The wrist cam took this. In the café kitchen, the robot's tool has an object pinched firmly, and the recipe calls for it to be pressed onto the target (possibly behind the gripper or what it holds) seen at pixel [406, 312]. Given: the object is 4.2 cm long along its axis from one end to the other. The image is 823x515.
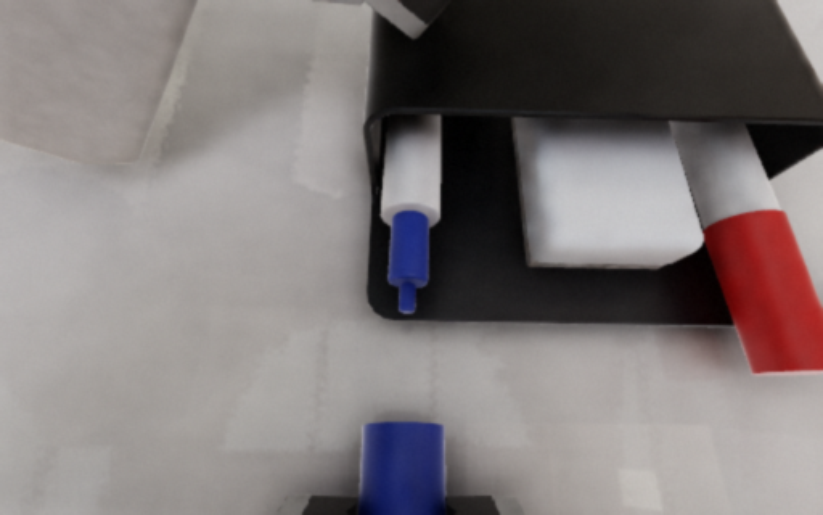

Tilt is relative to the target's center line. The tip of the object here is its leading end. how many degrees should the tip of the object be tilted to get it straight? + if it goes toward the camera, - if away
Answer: +9°
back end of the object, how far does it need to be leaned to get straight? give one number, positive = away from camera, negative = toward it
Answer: +9°
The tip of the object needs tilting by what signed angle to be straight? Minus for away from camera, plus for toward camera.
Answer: +9°
